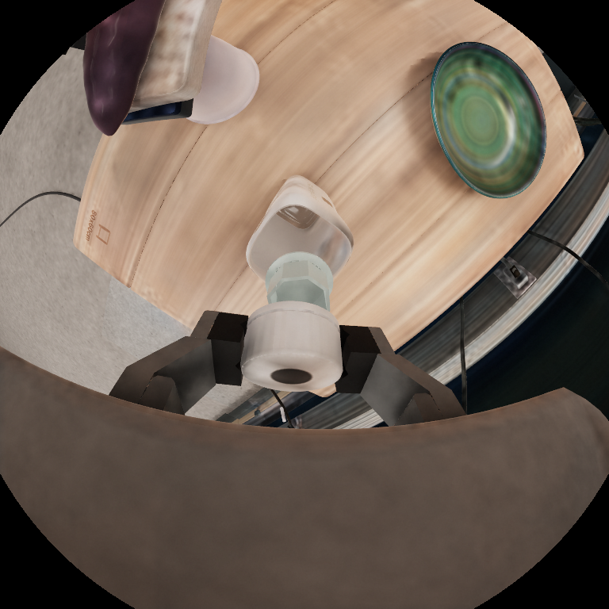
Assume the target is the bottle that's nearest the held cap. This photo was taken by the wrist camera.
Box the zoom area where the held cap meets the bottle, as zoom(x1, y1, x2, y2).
zoom(230, 250, 400, 420)
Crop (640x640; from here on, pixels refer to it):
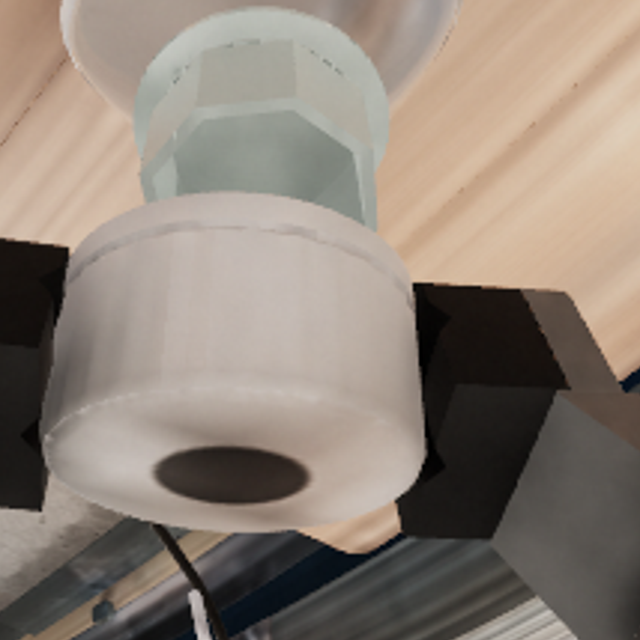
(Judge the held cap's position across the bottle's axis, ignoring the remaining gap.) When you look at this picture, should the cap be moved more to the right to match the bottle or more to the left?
right
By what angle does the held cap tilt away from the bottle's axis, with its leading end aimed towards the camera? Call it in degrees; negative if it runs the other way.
16
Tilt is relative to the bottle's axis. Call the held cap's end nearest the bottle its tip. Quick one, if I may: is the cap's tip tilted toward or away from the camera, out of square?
Toward
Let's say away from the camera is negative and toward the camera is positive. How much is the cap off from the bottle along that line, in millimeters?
+1 mm
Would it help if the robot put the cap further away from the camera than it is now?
Yes
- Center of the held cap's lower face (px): (237, 299)
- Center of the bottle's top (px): (260, 203)
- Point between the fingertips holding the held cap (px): (234, 316)
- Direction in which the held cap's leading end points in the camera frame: [0.01, -0.78, 0.63]
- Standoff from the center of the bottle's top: 16 mm
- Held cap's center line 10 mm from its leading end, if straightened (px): (235, 378)
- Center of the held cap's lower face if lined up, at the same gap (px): (260, 305)
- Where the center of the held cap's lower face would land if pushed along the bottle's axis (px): (241, 198)
